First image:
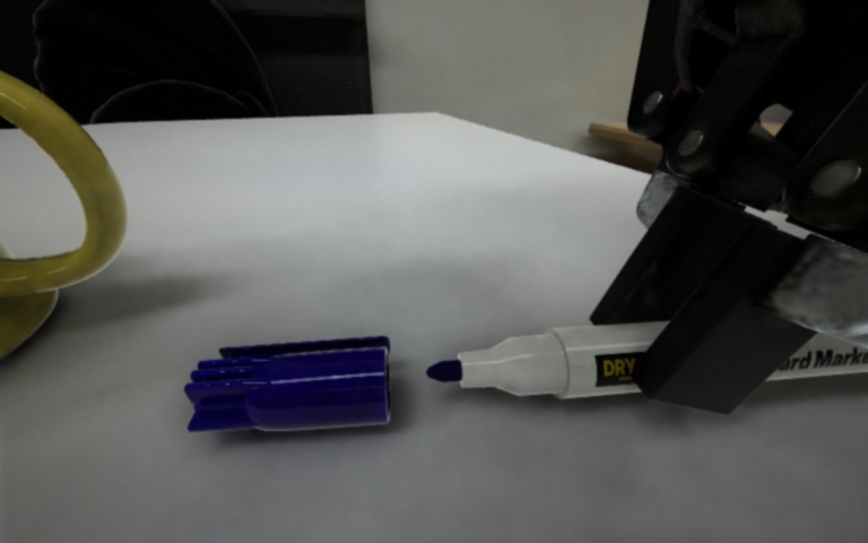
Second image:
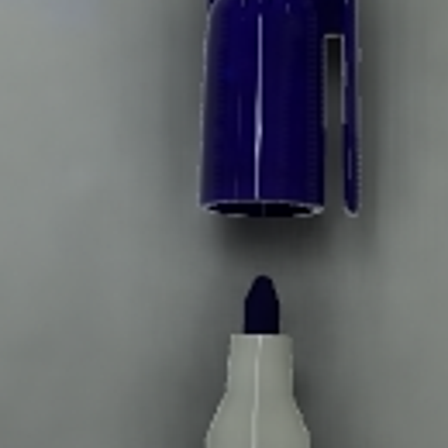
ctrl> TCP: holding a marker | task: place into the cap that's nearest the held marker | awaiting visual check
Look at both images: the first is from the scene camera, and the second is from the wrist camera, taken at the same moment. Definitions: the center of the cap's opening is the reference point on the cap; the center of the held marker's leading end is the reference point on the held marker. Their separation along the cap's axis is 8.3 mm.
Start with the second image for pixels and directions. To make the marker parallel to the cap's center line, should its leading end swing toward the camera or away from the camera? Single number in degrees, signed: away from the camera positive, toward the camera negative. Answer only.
-1

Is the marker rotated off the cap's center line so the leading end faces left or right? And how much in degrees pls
0°

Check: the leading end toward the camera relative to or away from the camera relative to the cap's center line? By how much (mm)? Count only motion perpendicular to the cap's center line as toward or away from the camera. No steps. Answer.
toward, 2 mm

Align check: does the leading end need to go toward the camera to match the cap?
no
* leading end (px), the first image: (425, 372)
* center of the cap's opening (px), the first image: (387, 383)
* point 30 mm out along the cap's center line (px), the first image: (522, 374)
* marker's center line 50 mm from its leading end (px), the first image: (645, 355)
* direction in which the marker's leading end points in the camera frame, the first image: [-1.00, 0.05, -0.08]
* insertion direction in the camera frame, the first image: [-0.99, 0.04, -0.09]
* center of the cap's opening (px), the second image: (260, 209)
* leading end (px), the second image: (262, 274)
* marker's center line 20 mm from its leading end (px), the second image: (257, 439)
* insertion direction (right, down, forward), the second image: [0.03, -0.99, 0.11]
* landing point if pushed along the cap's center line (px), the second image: (264, 207)
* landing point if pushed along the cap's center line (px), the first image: (387, 375)

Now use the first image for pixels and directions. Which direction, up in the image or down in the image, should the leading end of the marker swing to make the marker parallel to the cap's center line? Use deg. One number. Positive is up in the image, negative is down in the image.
0
